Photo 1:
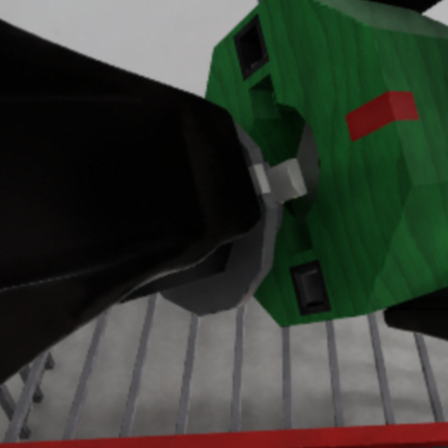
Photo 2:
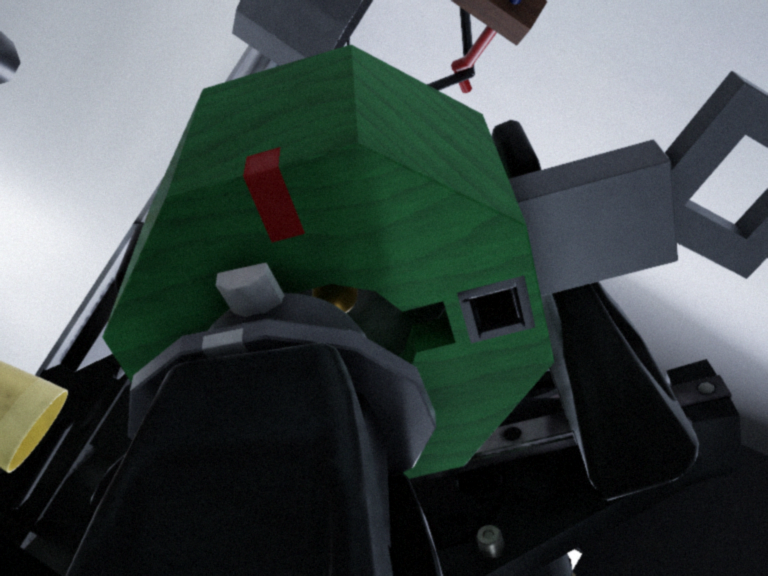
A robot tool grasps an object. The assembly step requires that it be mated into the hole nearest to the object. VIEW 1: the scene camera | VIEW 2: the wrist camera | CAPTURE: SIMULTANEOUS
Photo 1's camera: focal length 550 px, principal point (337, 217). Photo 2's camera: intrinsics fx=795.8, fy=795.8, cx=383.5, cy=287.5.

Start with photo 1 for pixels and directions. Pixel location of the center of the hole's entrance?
(279, 165)

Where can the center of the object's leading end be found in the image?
(245, 200)

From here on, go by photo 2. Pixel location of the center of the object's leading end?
(288, 339)

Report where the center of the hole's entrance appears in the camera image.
(336, 351)

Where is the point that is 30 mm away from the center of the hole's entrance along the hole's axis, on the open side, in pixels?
(337, 503)

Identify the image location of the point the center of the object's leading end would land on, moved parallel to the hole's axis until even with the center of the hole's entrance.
(289, 319)

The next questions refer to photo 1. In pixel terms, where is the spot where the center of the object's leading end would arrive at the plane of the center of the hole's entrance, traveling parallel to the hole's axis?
(264, 197)

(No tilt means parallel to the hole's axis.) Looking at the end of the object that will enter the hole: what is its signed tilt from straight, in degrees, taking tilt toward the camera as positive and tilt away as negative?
-12°

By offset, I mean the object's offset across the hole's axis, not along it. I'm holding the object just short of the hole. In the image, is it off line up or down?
down

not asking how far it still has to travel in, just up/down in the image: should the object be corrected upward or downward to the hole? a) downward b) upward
b

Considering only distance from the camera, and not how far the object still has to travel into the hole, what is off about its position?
It is too far from the camera

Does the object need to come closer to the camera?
Yes.

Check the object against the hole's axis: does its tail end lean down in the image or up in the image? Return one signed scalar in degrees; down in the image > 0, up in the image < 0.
2

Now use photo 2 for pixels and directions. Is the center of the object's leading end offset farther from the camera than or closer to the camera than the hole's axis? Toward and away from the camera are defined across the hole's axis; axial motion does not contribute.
closer

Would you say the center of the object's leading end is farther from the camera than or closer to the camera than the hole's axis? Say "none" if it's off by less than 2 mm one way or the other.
closer
